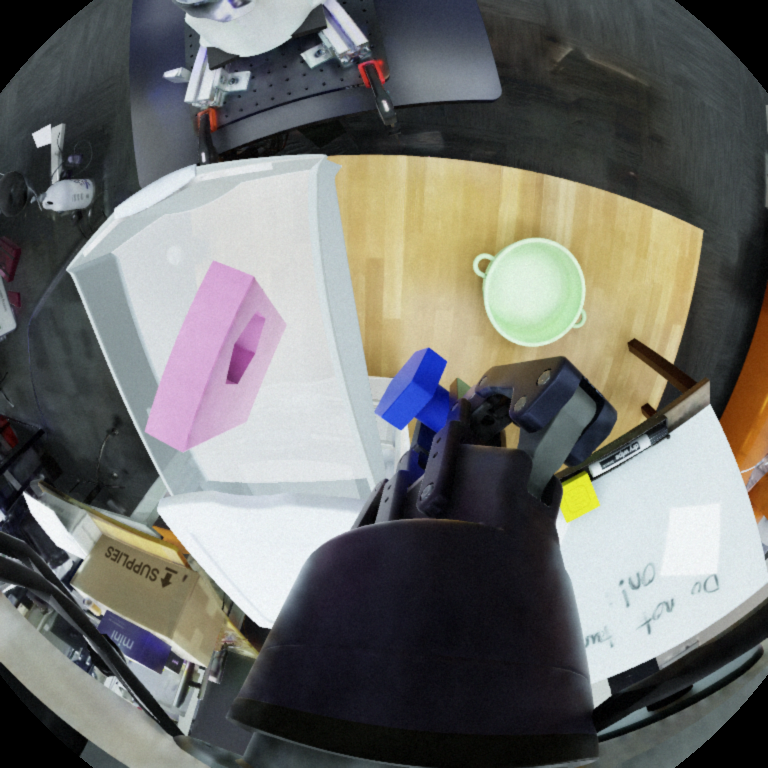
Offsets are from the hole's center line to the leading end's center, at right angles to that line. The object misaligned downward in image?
No

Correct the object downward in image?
Yes

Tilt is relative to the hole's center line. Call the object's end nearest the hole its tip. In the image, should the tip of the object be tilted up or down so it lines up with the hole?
down

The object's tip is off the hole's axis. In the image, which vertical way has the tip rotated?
Up

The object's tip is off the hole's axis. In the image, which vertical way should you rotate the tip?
Down

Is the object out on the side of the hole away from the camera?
No

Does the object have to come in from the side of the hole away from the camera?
No
